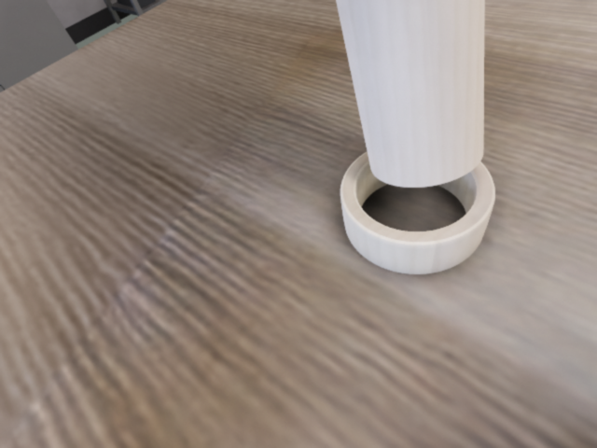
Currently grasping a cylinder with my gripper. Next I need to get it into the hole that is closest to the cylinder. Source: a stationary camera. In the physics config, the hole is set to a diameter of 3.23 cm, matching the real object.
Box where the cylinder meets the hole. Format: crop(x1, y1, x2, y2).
crop(260, 0, 580, 320)
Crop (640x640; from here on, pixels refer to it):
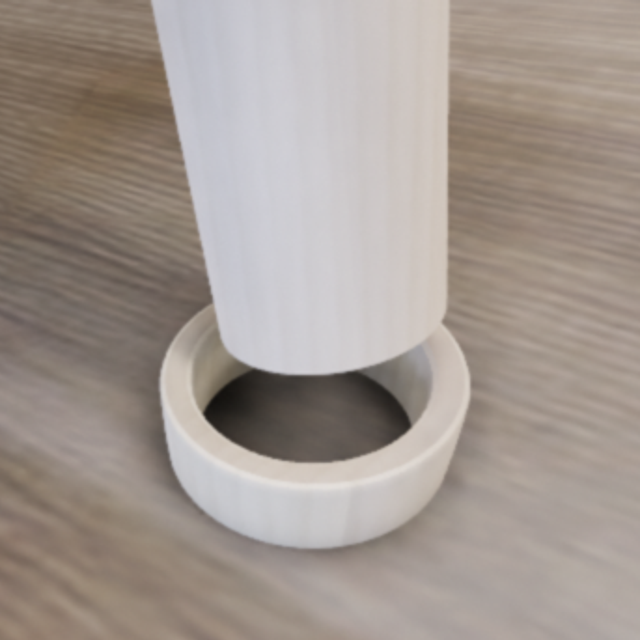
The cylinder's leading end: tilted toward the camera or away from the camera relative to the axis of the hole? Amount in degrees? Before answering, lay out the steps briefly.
If it were straight, the cylinder would be seen about 48° from end-on
It's seen about 60° from end-on
Its back end leans 60 - 48 = 12° away from the camera, so its leading end points toward the camera
Answer: toward, 12 deg
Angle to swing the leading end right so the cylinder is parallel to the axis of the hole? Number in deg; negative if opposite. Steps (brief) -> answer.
Leading end at (327, 313)
30 mm back along its center line: (305, 90)
If it were straight, that would be at (347, 105)
The difference has a component of 44.4 px left
At about 9.34 px/mm, that's 44.4 / 9.34 = 4.8 mm
Its back end leans asin(4.8 / 30) = 9° that way, so its leading end points right
Answer: -9
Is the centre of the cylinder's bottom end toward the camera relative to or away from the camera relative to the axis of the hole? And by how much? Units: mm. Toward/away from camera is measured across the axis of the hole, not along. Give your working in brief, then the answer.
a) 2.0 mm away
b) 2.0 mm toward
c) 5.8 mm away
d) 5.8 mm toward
Leading end at (327, 313), hole at (306, 368)
Gap along the axis ≈ 5.3 mm
Pushed straight in, it lands at (324, 341)
Its miss has a component of 28.5 px away from the camera
Scale that way ≈ 4.9 px/mm
Offset = 28.5 / 4.9 = 5.8 mm
Answer: c
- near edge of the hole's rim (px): (297, 462)
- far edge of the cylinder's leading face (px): (333, 263)
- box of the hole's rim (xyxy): [189, 292, 435, 461]
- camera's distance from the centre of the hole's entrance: 10.8 cm
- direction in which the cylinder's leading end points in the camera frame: [0.29, 0.76, 0.58]
